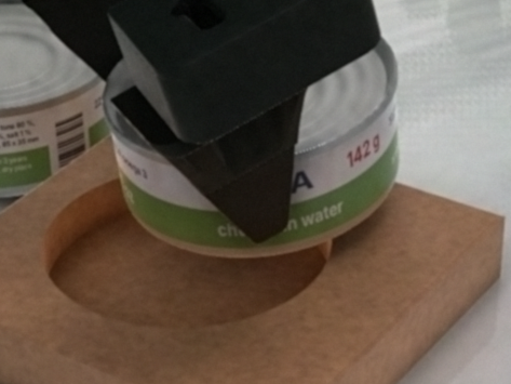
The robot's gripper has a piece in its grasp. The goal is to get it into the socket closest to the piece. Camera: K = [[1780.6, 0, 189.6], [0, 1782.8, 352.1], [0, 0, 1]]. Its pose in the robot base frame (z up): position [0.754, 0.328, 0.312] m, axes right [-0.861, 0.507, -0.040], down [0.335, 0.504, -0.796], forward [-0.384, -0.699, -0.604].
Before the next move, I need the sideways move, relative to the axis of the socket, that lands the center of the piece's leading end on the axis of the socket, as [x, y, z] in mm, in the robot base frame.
[31.0, 7.4, 0.0]

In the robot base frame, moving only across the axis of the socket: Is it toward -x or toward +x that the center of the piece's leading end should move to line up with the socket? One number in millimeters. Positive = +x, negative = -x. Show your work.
Move to the right ≈ -23.0 mm, along [-0.86, 0.51, 0.00]
Move away from the viewer ≈ -22.0 mm, along [-0.51, -0.86, 0.00]
x: -23.0 × -0.86 + -22.0 × -0.51 = 31.0 mm
=> 31.0

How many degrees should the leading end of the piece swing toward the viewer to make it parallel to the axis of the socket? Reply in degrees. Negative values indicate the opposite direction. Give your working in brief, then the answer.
If it were straight, the piece would be seen about 58° from end-on
It's seen about 56° from end-on
Its tail end leans 58 - 56 = 2° toward the viewer, so its leading end points away from the viewer
=> 2

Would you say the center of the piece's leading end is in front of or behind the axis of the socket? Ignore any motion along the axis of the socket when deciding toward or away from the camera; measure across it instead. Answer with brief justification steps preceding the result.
Leading end at [261, 179], socket at [186, 241]
Gap along the axis ≈ 6.8 mm
Pushed straight in, it lands at [262, 198]
Its miss has a component of 40.3 px away from the viewer
Scale that way ≈ 1.83 px/mm
Offset = 40.3 / 1.83 = 22.0 mm
=> Behind

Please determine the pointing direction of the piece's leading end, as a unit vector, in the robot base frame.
[-0.10, 0.01, -0.99]

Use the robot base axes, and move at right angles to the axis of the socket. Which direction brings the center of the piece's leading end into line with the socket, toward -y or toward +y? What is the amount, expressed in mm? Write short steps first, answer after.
Move to the right ≈ -23.0 mm, along [-0.86, 0.51, 0.00]
Move away from the viewer ≈ -22.0 mm, along [-0.51, -0.86, 0.00]
y: -23.0 × 0.51 + -22.0 × -0.86 = 7.2 mm
=> 7.2 mm +y
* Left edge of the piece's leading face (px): [129, 194]
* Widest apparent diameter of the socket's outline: 289 px
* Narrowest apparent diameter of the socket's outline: 161 px
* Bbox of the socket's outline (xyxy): [42, 166, 331, 327]
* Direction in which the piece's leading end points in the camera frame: [0.14, 0.76, 0.63]
